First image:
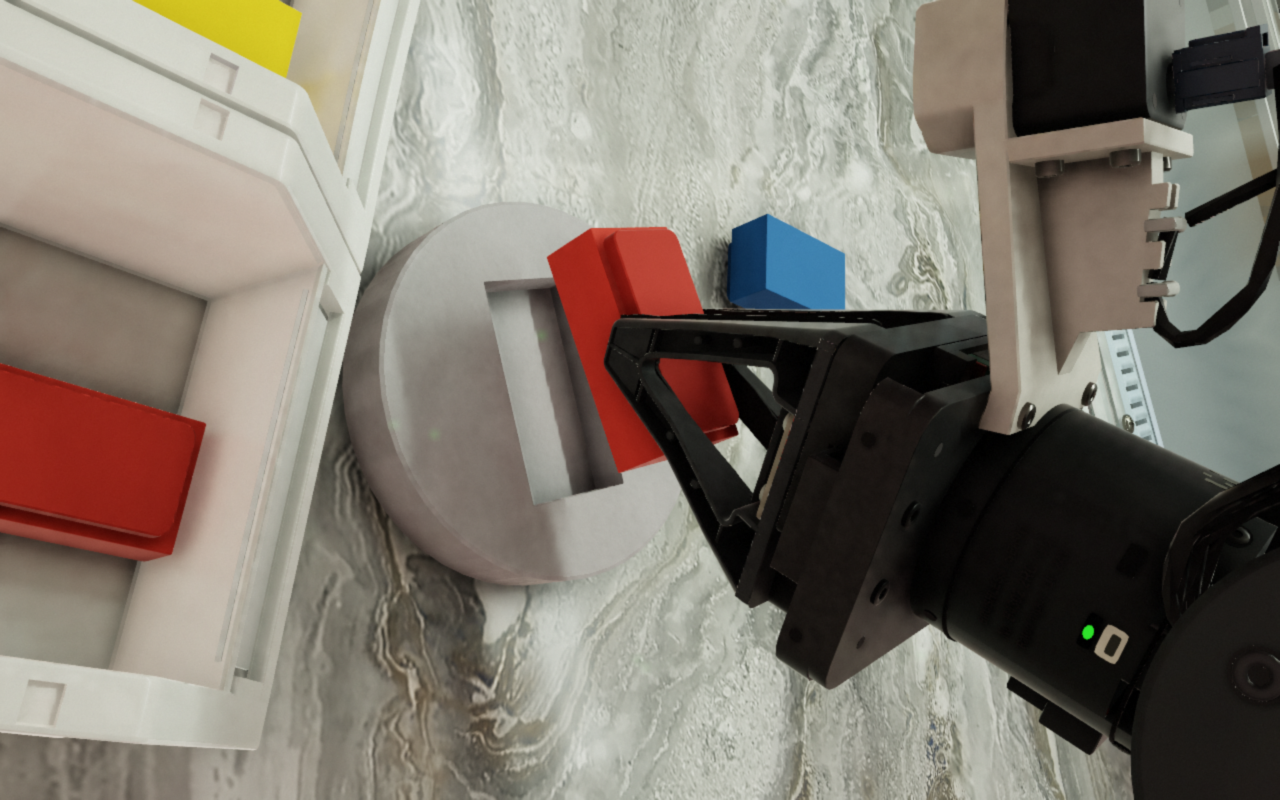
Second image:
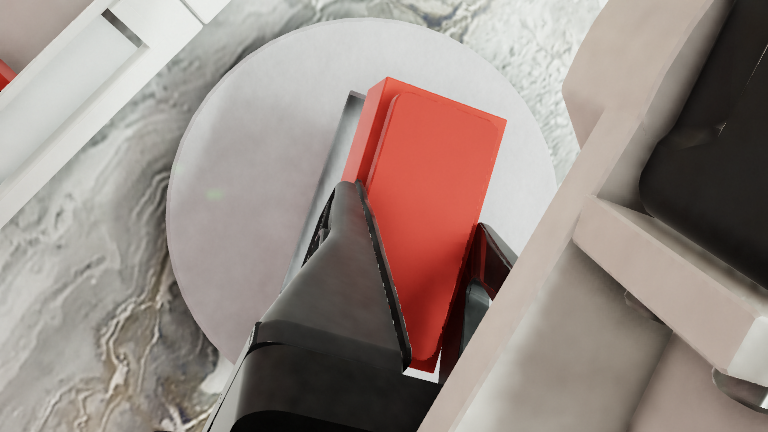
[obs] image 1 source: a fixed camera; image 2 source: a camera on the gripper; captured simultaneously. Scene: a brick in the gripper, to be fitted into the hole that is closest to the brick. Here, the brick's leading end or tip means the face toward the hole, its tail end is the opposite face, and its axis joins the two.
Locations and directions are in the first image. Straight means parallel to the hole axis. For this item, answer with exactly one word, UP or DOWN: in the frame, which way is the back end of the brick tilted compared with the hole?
UP
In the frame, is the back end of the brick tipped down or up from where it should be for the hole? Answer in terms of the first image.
up
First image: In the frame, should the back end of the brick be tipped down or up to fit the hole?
down
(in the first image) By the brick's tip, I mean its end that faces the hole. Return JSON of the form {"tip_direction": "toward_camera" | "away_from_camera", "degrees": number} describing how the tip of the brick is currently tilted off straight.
{"tip_direction": "toward_camera", "degrees": 5}
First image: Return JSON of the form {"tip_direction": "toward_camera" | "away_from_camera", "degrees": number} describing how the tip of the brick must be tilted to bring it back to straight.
{"tip_direction": "away_from_camera", "degrees": 5}
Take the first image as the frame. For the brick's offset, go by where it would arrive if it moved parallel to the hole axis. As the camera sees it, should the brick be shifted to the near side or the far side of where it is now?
the near side
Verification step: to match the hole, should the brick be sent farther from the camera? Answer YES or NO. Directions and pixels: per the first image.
NO
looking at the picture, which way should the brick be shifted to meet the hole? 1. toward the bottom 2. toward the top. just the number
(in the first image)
1
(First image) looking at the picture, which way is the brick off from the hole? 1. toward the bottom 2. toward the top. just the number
2
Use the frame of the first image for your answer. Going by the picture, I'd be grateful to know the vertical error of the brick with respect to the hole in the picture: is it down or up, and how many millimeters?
Up, 2 mm
